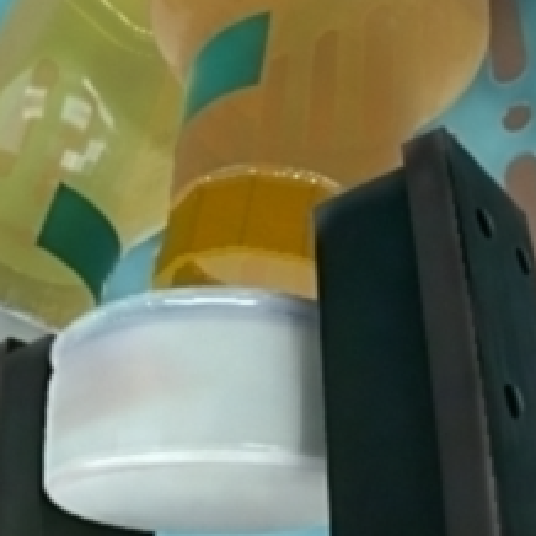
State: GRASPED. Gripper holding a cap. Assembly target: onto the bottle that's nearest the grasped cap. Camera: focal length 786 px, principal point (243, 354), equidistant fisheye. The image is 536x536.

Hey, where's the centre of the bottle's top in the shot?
(262, 315)
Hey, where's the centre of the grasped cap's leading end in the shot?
(218, 363)
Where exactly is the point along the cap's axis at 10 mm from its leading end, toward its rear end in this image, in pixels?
(218, 445)
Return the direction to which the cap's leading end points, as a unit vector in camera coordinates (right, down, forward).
[-0.01, -0.92, 0.40]
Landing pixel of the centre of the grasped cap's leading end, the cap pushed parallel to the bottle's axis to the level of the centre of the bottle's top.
(242, 251)
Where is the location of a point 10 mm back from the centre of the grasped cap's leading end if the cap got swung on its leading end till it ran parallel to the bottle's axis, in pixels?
(202, 441)
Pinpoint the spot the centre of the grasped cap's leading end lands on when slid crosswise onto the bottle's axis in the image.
(243, 418)
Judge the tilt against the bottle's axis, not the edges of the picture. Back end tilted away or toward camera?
away
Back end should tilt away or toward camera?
toward
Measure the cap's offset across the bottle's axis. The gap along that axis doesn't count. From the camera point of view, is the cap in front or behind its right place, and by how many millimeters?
In front, 14.7 mm
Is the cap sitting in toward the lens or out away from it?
in
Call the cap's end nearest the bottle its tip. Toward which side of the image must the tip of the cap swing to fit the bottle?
Right
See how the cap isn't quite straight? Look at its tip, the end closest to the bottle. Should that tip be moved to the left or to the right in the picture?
Right
